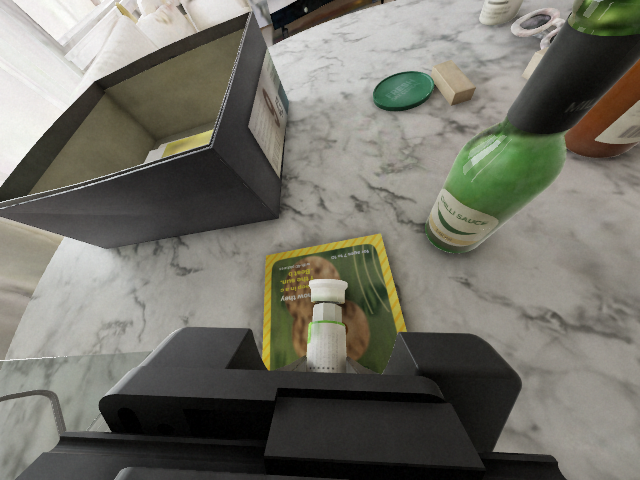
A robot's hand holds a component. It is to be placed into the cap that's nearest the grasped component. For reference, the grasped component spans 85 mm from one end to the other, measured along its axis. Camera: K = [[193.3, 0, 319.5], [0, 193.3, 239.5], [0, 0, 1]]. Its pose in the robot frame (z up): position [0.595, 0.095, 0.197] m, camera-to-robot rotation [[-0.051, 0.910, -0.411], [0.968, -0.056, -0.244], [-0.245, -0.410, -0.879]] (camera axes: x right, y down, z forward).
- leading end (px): [327, 307]
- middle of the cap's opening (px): [327, 302]
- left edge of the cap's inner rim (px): [312, 301]
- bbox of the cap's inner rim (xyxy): [312, 301, 342, 303]
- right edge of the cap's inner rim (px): [342, 303]
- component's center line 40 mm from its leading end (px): [326, 364]
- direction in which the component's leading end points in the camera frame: [0.04, -0.78, 0.62]
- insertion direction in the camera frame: [0.04, -0.92, 0.38]
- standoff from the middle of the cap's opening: 4.6 mm
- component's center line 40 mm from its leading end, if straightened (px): [325, 364]
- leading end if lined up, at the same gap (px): [327, 308]
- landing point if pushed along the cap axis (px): [327, 302]

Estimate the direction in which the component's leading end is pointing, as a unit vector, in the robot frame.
[-0.97, -0.07, -0.24]

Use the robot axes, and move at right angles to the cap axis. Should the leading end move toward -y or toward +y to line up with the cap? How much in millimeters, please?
-y, 0.6 mm

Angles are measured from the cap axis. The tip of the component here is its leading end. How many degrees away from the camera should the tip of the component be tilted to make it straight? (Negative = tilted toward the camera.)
-16°

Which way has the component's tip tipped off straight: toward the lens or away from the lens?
Away from the lens, by 16°.

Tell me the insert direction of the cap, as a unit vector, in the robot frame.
[-1.00, 0.00, 0.03]

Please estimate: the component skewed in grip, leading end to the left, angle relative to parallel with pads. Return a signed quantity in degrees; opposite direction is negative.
0

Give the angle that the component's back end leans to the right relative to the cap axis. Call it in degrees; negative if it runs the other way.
+1

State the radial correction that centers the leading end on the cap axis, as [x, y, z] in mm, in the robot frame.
[-0.1, -0.6, -3.8]
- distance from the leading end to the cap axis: 3.8 mm
